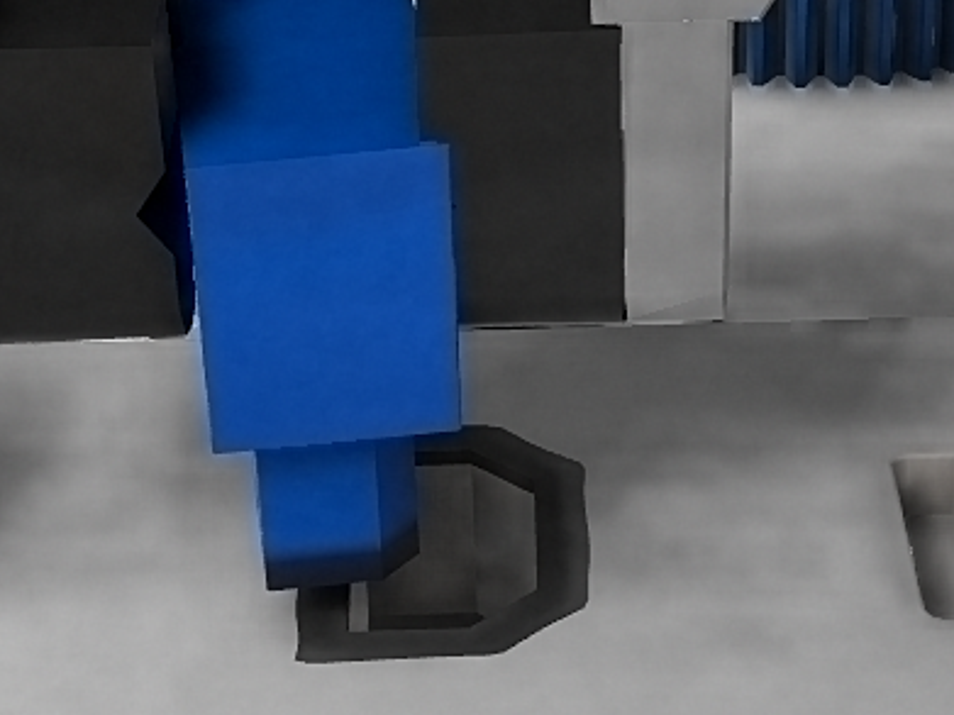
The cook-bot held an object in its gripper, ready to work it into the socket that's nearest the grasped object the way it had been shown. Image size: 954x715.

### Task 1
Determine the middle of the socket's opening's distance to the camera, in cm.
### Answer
16.5 cm
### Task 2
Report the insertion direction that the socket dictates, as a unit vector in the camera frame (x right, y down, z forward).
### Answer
[0.04, 0.86, 0.52]
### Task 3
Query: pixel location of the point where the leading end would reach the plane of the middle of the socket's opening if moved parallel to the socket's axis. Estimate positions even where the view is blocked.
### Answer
(335, 543)
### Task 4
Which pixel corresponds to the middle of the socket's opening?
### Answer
(443, 536)
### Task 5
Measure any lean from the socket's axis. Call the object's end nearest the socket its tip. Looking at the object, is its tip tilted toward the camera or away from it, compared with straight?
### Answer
away
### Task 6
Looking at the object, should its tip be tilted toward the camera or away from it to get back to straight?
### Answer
toward
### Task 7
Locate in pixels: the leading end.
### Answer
(331, 494)
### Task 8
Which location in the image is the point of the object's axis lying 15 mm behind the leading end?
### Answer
(313, 251)
